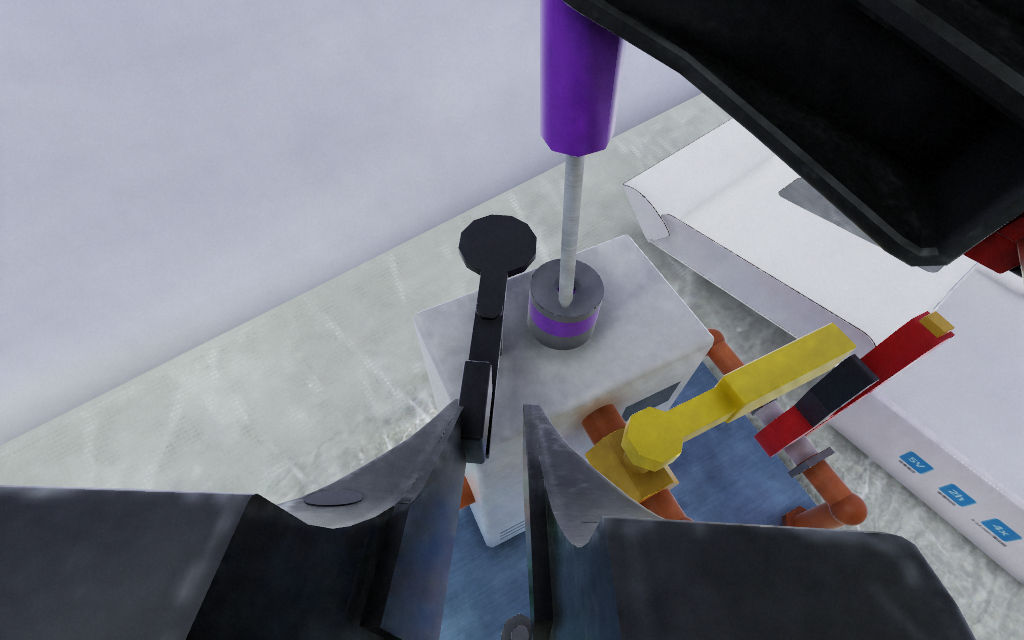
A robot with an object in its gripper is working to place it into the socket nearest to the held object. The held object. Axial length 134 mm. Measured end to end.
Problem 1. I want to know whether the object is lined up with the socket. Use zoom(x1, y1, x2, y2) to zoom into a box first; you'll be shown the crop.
zoom(480, 240, 620, 380)
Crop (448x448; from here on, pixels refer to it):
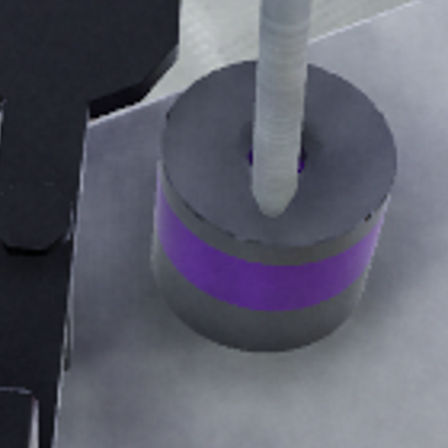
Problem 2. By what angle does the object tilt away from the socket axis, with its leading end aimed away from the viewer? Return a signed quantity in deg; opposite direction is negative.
-1
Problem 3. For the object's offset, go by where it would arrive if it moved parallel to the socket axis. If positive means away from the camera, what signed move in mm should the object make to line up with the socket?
+9 mm
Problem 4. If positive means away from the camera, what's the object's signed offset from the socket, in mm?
-9 mm
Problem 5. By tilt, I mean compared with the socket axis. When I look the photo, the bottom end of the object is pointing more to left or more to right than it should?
right
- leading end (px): (272, 208)
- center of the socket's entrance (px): (278, 147)
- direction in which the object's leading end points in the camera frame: [0.04, 0.58, 0.81]
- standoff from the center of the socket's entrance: 1 mm
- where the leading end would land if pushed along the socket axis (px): (271, 212)
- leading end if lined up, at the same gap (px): (279, 143)
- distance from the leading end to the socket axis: 9 mm
